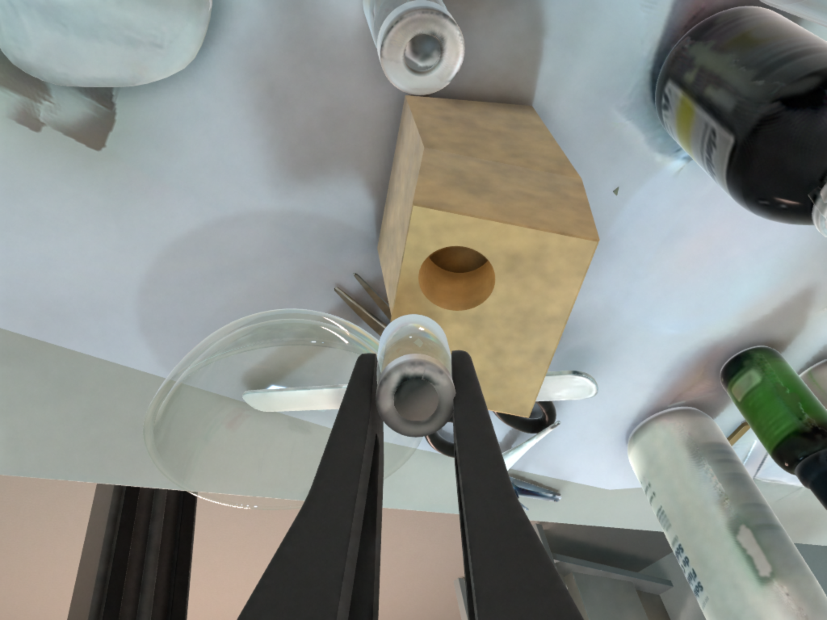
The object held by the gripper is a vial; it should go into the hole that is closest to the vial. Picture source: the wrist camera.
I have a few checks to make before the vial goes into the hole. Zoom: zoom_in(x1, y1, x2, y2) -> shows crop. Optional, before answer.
zoom_in(140, 130, 630, 620)
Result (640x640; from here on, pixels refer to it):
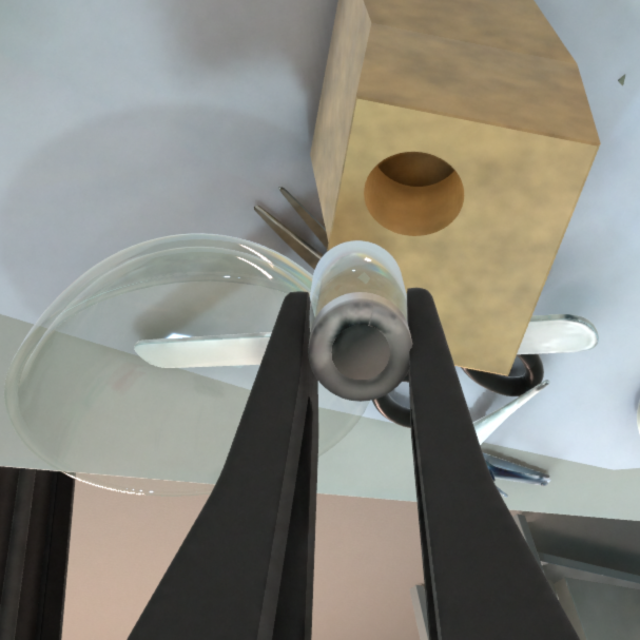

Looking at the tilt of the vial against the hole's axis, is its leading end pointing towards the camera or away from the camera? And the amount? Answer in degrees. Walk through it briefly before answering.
Leading end at (357, 284)
30 mm back along its center line: (360, 343)
If it were straight, that would be at (338, 412)
The difference has a component of 58.8 px towards the camera
At about 4.89 px/mm, that's 58.8 / 4.89 = 12.0 mm
Its back end leans asin(12.0 / 30) = 24° that way, so its leading end points away from the camera
=> away, 24°

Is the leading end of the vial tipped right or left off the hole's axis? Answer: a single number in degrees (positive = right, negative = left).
-4

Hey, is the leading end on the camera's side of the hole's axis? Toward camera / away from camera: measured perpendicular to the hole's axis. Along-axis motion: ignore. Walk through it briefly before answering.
Leading end at (357, 284), hole at (413, 195)
Gap along the axis ≈ 36.8 mm
Pushed straight in, it lands at (373, 175)
Its miss has a component of 15.3 px towards the camera
Scale that way ≈ 3.96 px/mm
Offset = 15.3 / 3.96 = 3.9 mm
=> yes

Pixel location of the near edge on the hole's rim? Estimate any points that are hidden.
(419, 151)

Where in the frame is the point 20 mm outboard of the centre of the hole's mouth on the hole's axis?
(409, 250)

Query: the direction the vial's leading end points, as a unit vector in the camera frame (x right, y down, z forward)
[-0.01, -0.22, 0.98]
